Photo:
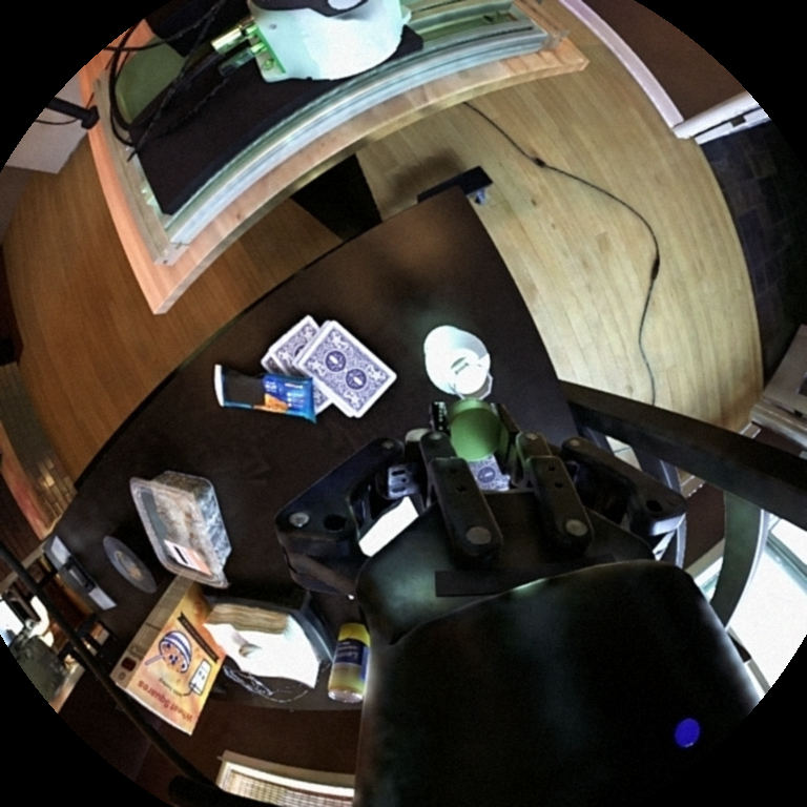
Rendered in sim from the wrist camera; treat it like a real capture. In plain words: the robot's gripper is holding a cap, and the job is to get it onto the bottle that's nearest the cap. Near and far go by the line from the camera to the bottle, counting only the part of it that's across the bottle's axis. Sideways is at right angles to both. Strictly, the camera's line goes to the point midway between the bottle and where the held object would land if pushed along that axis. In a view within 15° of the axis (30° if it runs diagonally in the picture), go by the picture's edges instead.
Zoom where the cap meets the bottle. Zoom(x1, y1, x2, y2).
zoom(360, 350, 500, 490)
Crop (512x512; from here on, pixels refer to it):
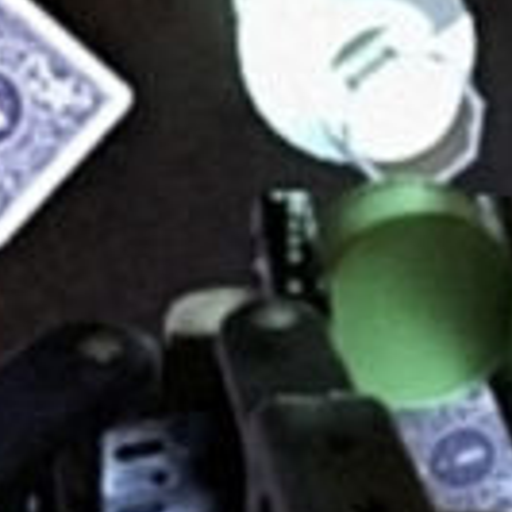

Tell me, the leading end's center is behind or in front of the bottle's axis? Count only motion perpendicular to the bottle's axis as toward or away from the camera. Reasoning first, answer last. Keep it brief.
Leading end at x=399, y=271, bottle at x=414, y=124
Gap along the axis ≈ 23.6 mm
Pushed straight on, it lands at x=375, y=217
Its miss has a component of 61.1 px away from the viewer
Scale that way ≈ 6.13 px/mm
Offset = 61.1 / 6.13 = 10.0 mm
So: Behind
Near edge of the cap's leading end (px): x=351, y=189
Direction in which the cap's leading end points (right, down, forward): [0.03, -0.29, 0.96]
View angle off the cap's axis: 23°
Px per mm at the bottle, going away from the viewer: 6.2
